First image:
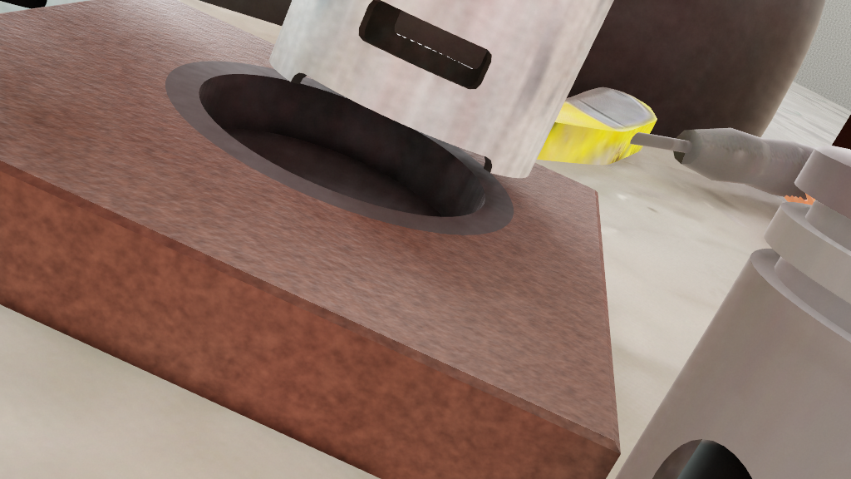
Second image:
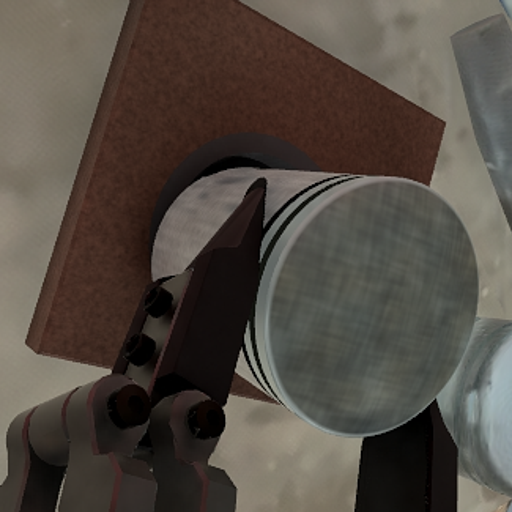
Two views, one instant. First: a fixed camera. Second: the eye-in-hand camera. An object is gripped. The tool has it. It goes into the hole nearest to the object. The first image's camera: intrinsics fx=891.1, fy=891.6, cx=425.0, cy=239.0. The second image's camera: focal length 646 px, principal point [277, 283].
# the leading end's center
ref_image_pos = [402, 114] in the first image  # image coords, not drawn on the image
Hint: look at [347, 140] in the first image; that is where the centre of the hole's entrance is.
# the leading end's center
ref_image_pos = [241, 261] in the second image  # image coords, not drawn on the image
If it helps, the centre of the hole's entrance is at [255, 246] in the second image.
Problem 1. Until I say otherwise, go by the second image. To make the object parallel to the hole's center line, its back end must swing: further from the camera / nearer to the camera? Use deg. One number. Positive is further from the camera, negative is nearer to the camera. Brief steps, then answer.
Leading end at [241, 261]
50 mm back along its center line: [333, 293]
If it were straight, that would be at [341, 272]
The difference has a component of 5.6 px nearer to the camera
At about 3.41 px/mm, that's 5.6 / 3.41 = 1.6 mm
Its back end leans asin(1.6 / 50) = 2° that way, so its leading end points further from the camera
=> 2
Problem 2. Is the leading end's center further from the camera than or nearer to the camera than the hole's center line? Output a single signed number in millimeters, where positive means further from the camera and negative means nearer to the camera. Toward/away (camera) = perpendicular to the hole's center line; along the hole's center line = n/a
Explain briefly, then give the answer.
The second image: leading end at [241, 261], hole at [255, 246]
The first image: leading end at [402, 114], hole at [347, 140]
Let g be the gap along the axis, d the offset away from the second image's camera, and s the offset downward in the second image
s ≈ 5.0 mm
In the second image it looks -4.0 mm out along the axis: 0.49 g + 0.87 d - 0.02 s = -4.0
In the first image it looks 8.7 mm out along the axis: 0.96 g - 0.02 d + 0.29 s = 8.7
Solving: g = 7.4 mm, d = -8.6 mm
=> -8.6
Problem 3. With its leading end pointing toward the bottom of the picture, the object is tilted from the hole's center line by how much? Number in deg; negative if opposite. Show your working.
Leading end at [241, 261]
50 mm back along its center line: [333, 293]
If it were straight, that would be at [341, 272]
The difference has a component of 22.4 px toward the bottom of the picture
At about 4.24 px/mm, that's 22.4 / 4.24 = 5.3 mm
Its back end leans asin(5.3 / 50) = 6° that way, so its leading end points toward the top of the picture
=> -6
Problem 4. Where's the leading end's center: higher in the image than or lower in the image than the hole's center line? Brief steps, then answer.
Leading end at [241, 261], hole at [255, 246]
Gap along the axis ≈ 7.3 mm
Pushed straight in, it lands at [230, 260]
Its miss has a component of 15.9 px toward the bottom of the picture
Scale that way ≈ 3.18 px/mm
Offset = 15.9 / 3.18 = 5.0 mm
=> lower
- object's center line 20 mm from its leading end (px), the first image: [443, 20]
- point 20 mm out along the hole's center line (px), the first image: [385, 45]
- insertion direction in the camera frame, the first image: [-0.38, 0.85, 0.36]
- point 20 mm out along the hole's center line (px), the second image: [289, 248]
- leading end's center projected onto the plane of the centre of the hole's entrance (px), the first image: [388, 147]
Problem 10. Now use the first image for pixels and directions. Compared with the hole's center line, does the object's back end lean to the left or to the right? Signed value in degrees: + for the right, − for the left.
1
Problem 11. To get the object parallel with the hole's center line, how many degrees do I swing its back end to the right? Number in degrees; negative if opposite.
-1
